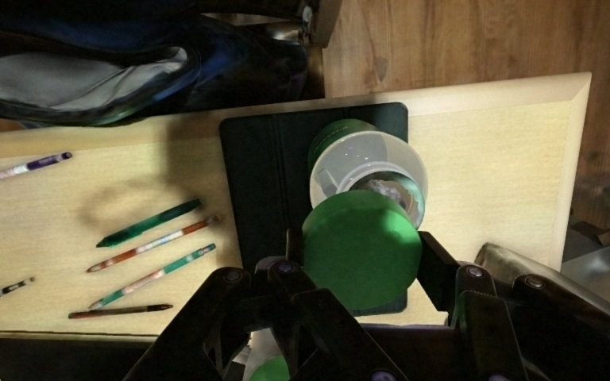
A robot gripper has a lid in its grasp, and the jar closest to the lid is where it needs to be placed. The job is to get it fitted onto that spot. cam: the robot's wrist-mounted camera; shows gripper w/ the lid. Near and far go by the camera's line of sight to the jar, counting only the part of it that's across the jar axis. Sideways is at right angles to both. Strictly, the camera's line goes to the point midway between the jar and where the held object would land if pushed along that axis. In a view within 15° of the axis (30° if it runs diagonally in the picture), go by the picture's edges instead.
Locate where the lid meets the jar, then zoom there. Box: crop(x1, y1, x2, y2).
crop(230, 90, 500, 360)
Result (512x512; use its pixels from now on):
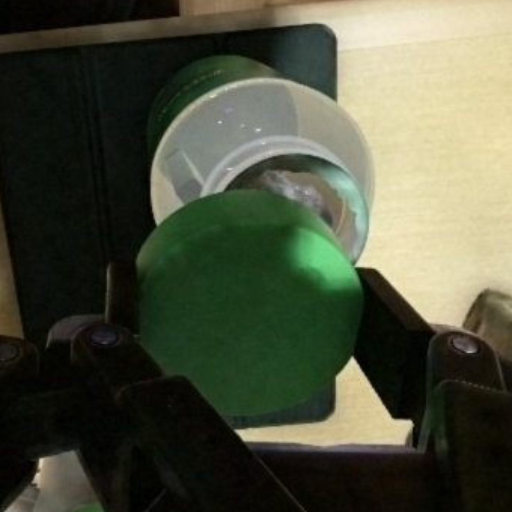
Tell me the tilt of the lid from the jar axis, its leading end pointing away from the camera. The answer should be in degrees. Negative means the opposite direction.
-4
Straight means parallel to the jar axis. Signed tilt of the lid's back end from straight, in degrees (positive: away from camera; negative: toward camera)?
+4°
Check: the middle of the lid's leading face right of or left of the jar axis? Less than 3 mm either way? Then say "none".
Left
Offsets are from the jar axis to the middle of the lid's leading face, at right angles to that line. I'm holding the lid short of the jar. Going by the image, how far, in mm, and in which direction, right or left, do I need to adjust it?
21 mm, right
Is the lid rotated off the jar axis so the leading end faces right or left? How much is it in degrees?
Right, 2 deg
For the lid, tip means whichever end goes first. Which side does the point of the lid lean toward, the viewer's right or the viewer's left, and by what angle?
The viewer's right, 2°
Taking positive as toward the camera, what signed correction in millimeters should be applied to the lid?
+1 mm
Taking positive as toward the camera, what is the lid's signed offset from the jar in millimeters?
-1 mm
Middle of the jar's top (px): (289, 231)
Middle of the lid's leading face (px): (238, 287)
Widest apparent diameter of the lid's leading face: 216 px
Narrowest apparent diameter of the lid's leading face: 184 px
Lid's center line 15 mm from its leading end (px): (247, 318)
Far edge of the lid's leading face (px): (279, 365)
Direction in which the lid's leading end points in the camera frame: [-0.01, -0.38, 0.93]
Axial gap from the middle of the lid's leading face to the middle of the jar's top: 16 mm
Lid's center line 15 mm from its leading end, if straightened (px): (247, 314)
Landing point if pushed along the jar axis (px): (229, 263)
